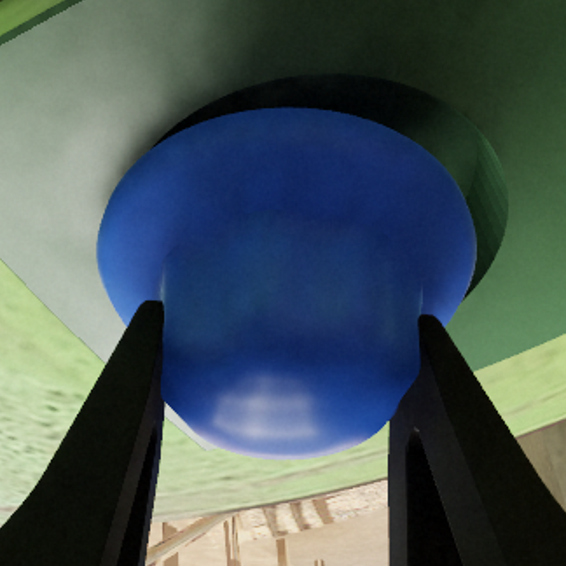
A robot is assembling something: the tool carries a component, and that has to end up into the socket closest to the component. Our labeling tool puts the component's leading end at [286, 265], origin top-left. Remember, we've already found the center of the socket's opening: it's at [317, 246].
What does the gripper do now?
Swing the component's tail end 2.4 deg right, pivoting on its leading end. Shift the component 4.9 mm right. Then guide it straight in.

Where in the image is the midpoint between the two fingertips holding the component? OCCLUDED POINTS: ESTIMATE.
[286, 332]

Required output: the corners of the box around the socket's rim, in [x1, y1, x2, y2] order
[120, 73, 508, 362]

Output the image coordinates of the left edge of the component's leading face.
[106, 271]

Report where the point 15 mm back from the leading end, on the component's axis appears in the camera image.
[286, 344]

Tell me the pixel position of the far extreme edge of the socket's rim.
[325, 361]

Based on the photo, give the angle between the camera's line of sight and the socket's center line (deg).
44.3

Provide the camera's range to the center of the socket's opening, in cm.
10.1 cm

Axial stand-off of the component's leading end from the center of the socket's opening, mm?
2.7 mm

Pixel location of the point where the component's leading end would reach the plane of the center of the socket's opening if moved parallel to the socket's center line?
[285, 253]

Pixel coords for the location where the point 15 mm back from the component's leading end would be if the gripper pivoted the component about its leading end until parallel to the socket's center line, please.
[291, 344]

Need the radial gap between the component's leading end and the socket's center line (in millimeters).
5.0

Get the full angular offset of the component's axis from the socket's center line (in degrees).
2.4
